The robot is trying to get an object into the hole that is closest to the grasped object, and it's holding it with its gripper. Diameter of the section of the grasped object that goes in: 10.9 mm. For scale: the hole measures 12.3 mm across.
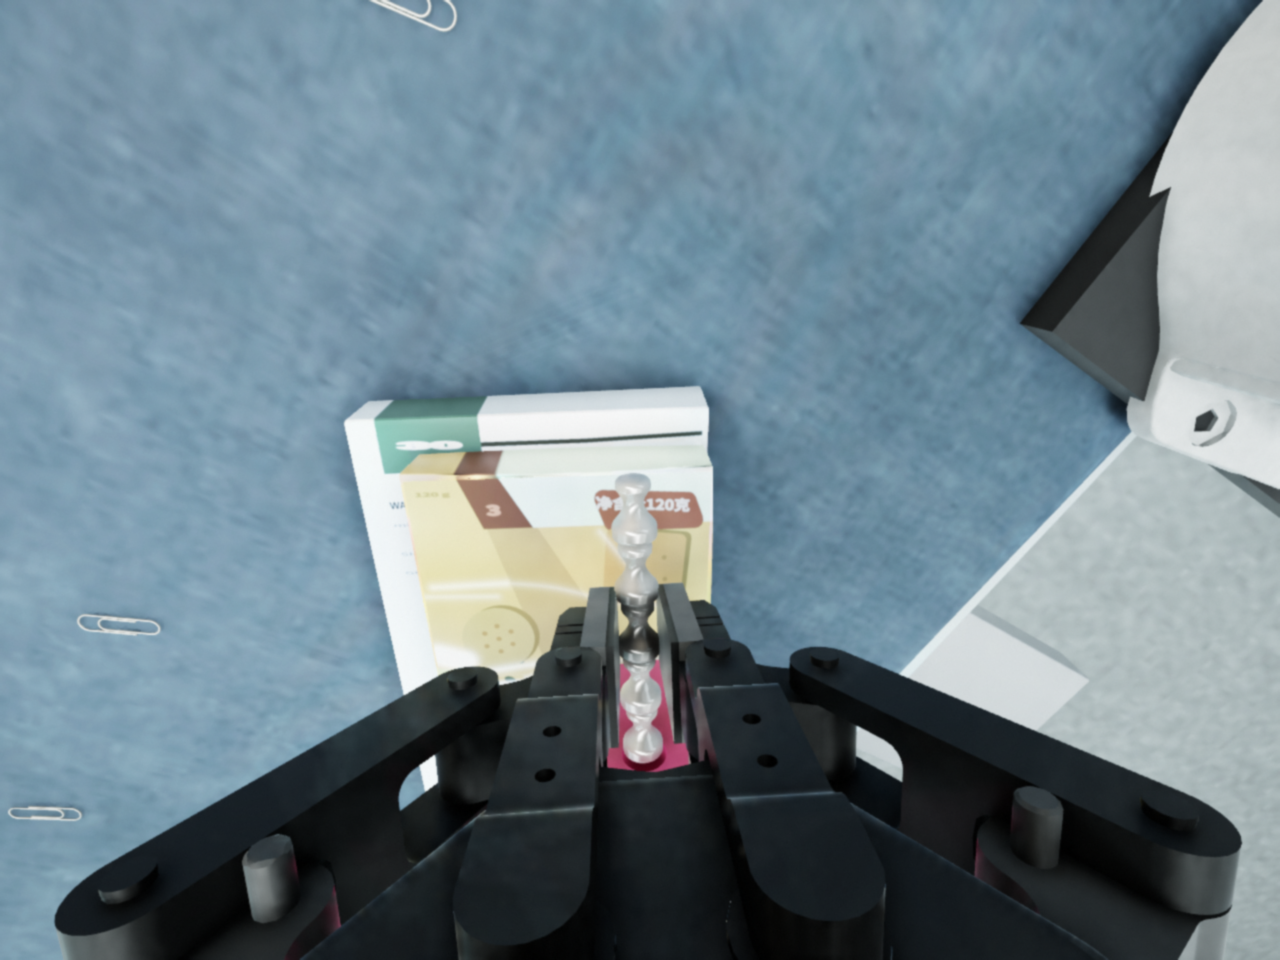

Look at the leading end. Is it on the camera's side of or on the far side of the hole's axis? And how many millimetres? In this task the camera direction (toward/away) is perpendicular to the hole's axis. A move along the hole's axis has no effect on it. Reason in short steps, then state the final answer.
Leading end at [643, 749], hole at [644, 752]
Gap along the axis ≈ 0.8 mm
Pushed straight in, it lands at [643, 752]
Its miss has a component of 0.7 px away from the camera
Scale that way ≈ 2.94 px/mm
Offset = 0.7 / 2.94 = 0.2 mm
Answer: 0.2 mm to the far side
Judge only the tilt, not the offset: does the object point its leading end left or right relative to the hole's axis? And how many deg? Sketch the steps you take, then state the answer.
Leading end at [643, 749]
50 mm back along its center line: [637, 590]
If it were straight, that would be at [637, 597]
The difference has a component of 0.6 px left
At about 4.09 px/mm, that's 0.6 / 4.09 = 0.1 mm
Its tail end leans asin(0.1 / 50) = 0° that way
Answer: 0°
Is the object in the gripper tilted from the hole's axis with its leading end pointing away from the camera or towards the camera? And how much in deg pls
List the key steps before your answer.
If it were straight, the object would be seen about 43° from end-on
It's seen about 46° from end-on
Its tail end leans 46 - 43 = 3° away from the camera, so its leading end points towards the camera
Answer: 3° towards
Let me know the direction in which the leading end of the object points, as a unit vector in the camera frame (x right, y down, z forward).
[0.03, 0.94, 0.34]
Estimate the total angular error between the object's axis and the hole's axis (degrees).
4
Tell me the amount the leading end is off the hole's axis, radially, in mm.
0.3
